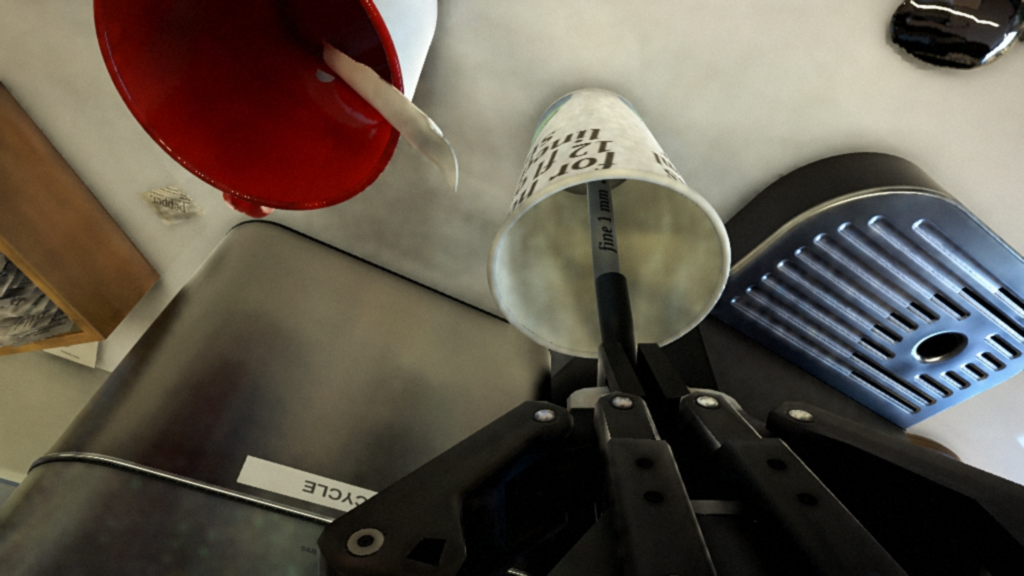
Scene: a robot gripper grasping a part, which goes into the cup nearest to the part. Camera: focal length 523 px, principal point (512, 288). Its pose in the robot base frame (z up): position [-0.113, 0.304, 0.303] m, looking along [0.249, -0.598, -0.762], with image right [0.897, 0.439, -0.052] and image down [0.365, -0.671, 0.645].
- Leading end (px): (610, 282)
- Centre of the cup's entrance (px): (605, 279)
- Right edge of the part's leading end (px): (626, 280)
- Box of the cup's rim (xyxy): [495, 179, 722, 355]
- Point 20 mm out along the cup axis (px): (610, 316)
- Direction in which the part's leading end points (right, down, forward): [0.02, -0.75, 0.66]
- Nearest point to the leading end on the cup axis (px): (606, 282)
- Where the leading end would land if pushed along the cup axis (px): (610, 280)
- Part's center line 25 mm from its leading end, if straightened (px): (617, 330)
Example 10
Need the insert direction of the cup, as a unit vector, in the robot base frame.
[0.00, 0.00, -1.00]
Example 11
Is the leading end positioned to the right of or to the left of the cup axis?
Right
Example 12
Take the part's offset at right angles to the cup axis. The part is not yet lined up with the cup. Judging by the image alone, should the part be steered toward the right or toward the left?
Toward the left
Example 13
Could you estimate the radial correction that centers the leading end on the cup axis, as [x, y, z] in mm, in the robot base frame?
[-1.6, -0.5, 0.0]
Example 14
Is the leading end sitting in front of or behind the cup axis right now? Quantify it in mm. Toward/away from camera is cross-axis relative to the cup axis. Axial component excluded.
Behind, 0.6 mm
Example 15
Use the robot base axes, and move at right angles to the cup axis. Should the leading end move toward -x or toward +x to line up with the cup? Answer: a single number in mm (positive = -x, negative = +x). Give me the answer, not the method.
1.6
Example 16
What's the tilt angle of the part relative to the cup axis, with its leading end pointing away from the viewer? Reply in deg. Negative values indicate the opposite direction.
-8.2
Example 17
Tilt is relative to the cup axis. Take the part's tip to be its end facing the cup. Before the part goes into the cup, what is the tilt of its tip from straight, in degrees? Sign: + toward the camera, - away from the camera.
+8.2°
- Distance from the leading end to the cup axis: 1.7 mm
